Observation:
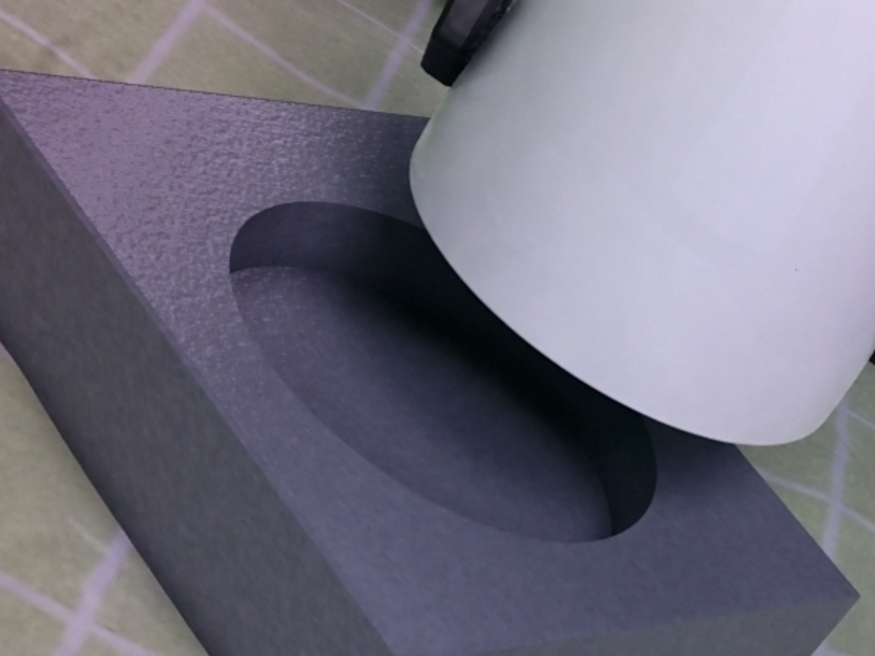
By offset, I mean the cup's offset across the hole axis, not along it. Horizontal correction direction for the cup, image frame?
left
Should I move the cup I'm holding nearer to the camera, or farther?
I should move it nearer.
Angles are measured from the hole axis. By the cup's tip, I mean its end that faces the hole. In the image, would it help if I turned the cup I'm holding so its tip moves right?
No
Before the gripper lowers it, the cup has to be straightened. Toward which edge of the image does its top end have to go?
Right
